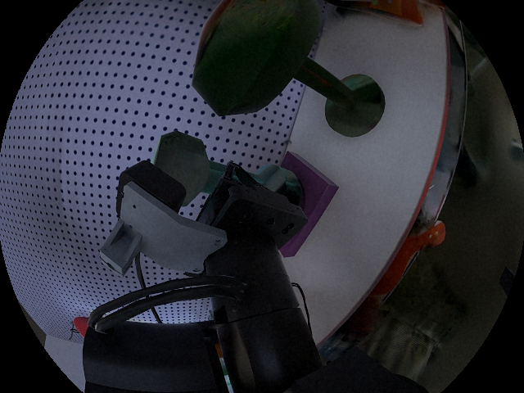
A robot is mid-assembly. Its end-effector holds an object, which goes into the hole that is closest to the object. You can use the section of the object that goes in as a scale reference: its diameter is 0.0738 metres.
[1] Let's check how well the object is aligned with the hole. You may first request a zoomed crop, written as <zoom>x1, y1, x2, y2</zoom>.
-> <zoom>110, 60, 380, 330</zoom>
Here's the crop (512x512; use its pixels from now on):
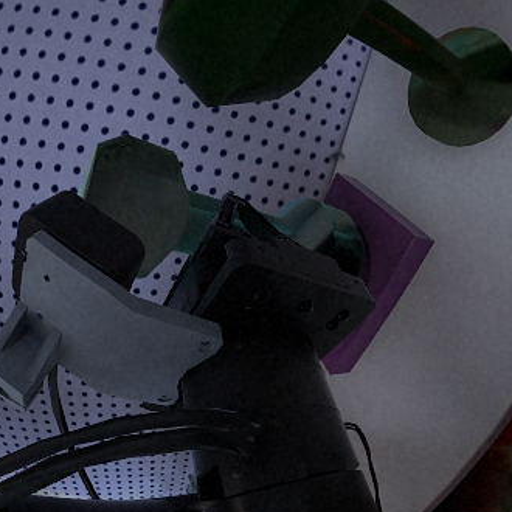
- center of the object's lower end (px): (331, 258)
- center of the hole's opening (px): (336, 267)
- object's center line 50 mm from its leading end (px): (283, 246)
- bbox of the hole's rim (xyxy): [308, 219, 371, 316]
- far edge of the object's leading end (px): (303, 255)
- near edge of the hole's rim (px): (370, 271)
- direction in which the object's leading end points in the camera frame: [0.75, 0.17, 0.64]
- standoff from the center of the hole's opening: 0.0058 m
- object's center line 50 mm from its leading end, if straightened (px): (276, 251)
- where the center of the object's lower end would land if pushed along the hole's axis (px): (337, 259)
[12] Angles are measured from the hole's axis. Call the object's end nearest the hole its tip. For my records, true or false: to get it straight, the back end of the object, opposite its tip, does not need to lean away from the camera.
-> False
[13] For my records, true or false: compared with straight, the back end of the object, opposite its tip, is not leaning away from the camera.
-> True
